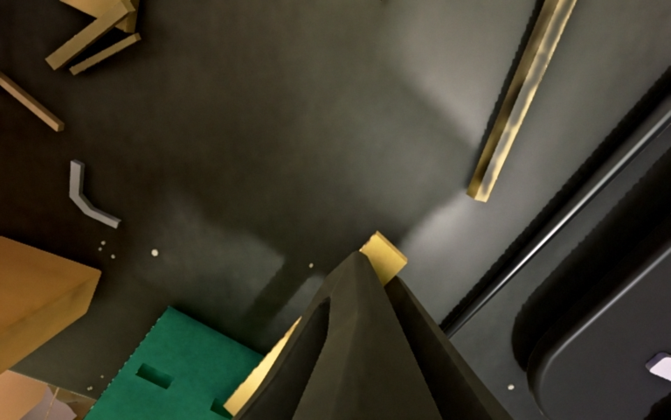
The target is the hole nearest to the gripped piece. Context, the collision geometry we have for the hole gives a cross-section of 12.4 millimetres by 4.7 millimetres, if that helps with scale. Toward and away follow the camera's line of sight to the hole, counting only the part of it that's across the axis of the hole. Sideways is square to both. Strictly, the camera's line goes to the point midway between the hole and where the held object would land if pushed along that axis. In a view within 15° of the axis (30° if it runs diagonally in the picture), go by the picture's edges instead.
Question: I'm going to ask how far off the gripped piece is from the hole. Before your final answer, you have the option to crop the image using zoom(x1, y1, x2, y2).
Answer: zoom(180, 320, 280, 420)
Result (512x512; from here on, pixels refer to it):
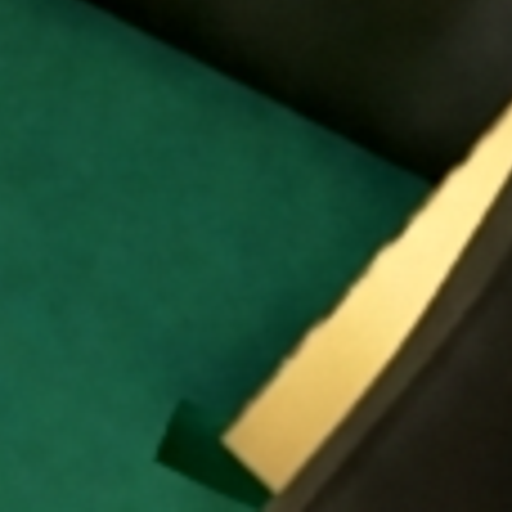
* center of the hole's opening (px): (244, 465)
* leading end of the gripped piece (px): (286, 478)
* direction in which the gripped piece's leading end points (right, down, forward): [-0.59, 0.72, 0.37]
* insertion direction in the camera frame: [-0.57, 0.72, 0.39]
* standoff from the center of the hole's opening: 2.4 mm
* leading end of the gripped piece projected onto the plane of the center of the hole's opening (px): (270, 494)
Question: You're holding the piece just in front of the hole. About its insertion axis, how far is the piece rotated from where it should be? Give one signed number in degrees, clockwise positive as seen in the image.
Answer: +15.5°
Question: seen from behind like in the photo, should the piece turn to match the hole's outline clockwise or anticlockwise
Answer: anticlockwise
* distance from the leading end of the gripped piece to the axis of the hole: 2.7 mm
